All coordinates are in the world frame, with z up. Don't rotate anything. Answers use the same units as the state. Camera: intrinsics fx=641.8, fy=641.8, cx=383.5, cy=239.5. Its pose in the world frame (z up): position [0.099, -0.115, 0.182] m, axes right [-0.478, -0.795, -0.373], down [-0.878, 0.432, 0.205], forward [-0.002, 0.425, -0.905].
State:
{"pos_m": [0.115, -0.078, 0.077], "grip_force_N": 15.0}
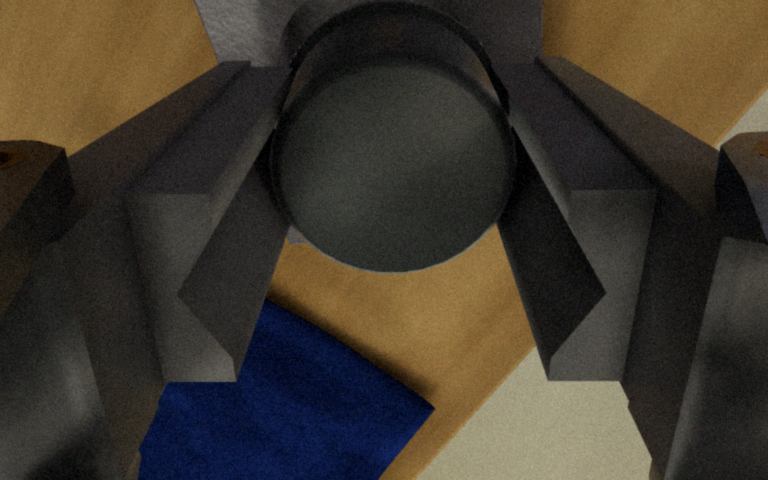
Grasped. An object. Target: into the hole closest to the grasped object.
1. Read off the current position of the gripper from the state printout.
[0.115, -0.078, 0.077]

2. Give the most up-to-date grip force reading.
15.0 N

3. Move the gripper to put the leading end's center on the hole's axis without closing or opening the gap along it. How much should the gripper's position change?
[0.001, 0.004, 0.000]

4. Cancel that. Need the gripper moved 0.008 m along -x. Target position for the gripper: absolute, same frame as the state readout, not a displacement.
[0.107, -0.078, 0.077]
